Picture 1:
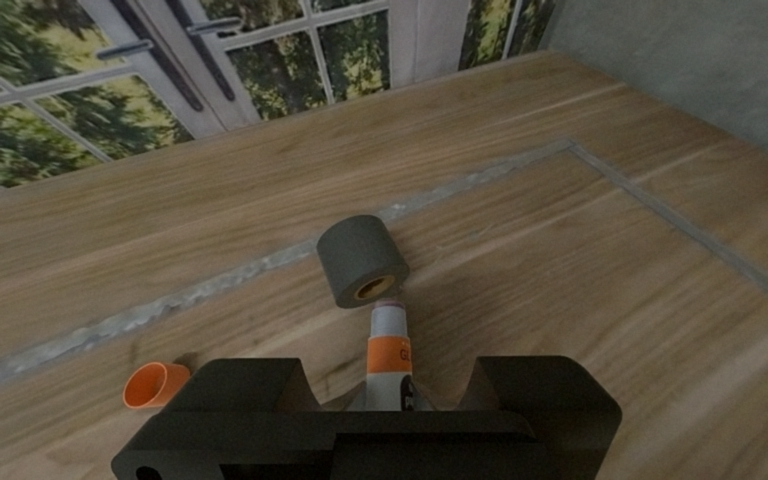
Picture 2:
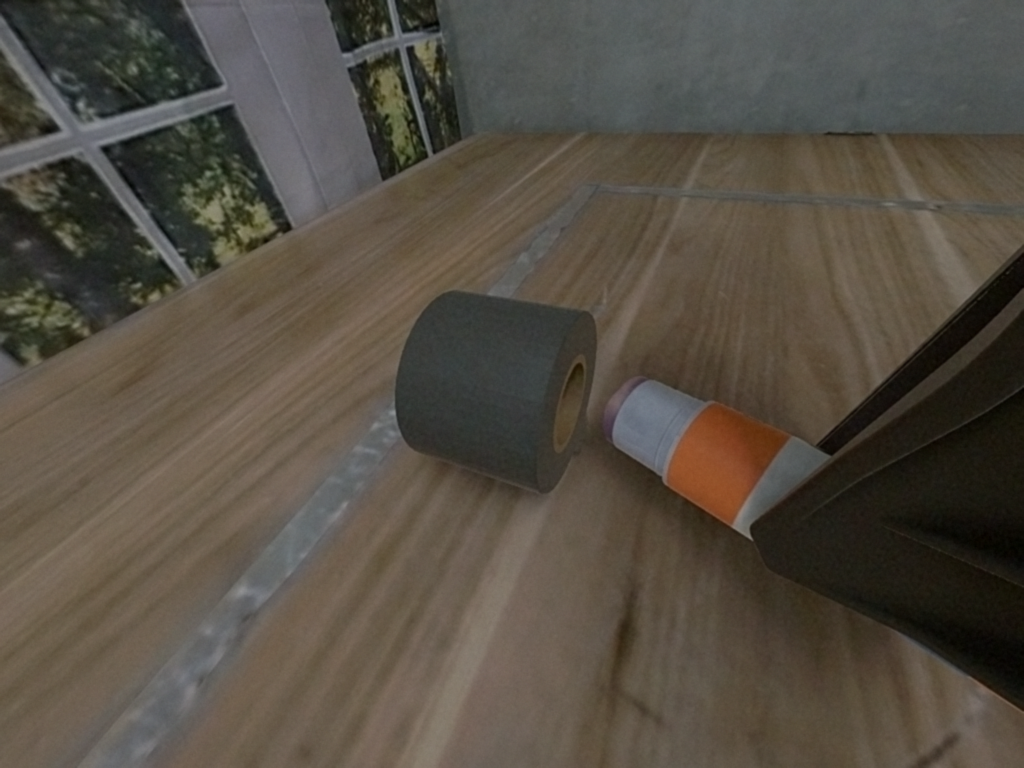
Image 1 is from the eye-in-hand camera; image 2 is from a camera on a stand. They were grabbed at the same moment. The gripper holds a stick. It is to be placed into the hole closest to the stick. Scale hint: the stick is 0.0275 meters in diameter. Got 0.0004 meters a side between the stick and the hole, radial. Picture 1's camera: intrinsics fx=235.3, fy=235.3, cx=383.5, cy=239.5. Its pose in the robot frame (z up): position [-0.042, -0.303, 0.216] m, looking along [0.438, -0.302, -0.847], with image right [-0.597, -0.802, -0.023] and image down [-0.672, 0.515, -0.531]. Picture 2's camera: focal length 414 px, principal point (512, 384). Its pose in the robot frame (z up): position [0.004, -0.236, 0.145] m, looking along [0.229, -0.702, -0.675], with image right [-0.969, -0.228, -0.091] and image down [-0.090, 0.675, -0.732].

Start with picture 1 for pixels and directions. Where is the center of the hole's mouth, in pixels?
(374, 288)
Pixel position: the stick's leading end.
(388, 304)
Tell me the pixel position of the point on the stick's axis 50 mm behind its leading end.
(389, 385)
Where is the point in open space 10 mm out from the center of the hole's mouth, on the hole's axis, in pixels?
(380, 299)
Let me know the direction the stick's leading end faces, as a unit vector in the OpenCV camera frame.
[0.00, -0.79, 0.61]
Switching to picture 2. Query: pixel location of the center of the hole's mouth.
(571, 404)
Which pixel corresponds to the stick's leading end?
(622, 407)
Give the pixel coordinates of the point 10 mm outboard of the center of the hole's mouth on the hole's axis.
(600, 411)
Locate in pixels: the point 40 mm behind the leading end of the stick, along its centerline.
(747, 474)
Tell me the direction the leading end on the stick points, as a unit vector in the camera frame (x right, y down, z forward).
[-0.63, -0.40, 0.66]
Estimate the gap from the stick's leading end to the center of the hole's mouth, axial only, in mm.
16 mm
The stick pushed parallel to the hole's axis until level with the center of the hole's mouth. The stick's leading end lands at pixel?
(574, 395)
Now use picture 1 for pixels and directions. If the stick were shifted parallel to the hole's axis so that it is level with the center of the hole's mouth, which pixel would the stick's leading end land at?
(379, 285)
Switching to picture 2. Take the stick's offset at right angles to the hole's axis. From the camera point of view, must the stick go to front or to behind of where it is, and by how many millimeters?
To front, 2 mm
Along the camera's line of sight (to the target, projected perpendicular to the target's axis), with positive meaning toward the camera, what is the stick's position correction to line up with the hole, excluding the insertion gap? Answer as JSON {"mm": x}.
{"mm": 2}
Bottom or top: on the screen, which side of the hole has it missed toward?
top
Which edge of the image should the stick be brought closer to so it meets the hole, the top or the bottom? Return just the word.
bottom
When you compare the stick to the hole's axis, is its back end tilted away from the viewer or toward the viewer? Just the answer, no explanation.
Toward
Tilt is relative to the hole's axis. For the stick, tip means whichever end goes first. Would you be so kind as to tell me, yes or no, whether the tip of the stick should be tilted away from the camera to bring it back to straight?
No
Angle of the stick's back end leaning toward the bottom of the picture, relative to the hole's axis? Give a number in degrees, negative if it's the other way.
14
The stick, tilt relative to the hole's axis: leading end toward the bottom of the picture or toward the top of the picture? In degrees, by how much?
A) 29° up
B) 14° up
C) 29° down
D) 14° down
B
